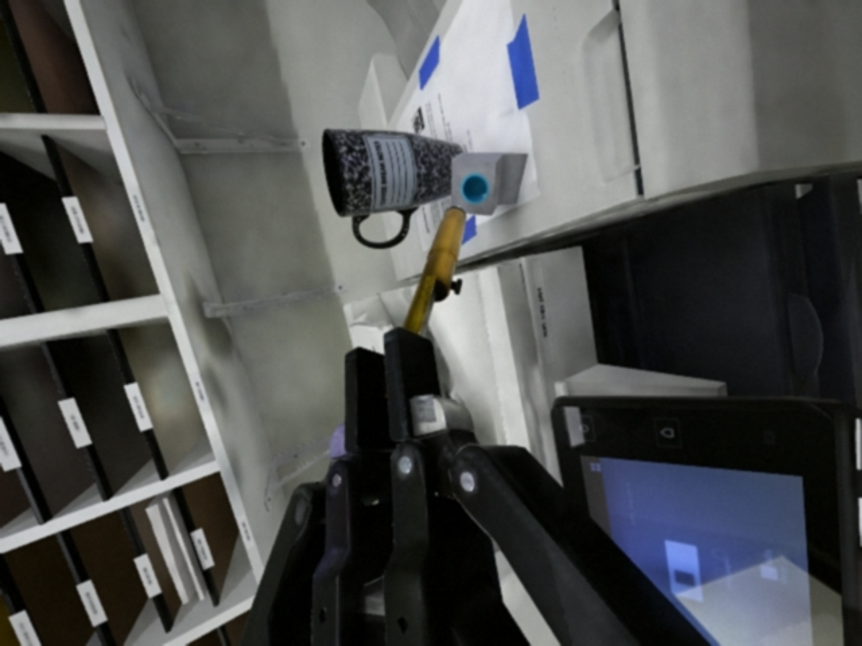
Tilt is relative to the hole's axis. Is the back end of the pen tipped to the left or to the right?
right
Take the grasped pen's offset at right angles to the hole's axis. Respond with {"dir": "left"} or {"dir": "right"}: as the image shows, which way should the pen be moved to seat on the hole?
{"dir": "right"}
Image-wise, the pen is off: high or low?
Low
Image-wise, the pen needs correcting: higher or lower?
Higher
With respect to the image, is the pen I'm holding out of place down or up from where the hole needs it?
down
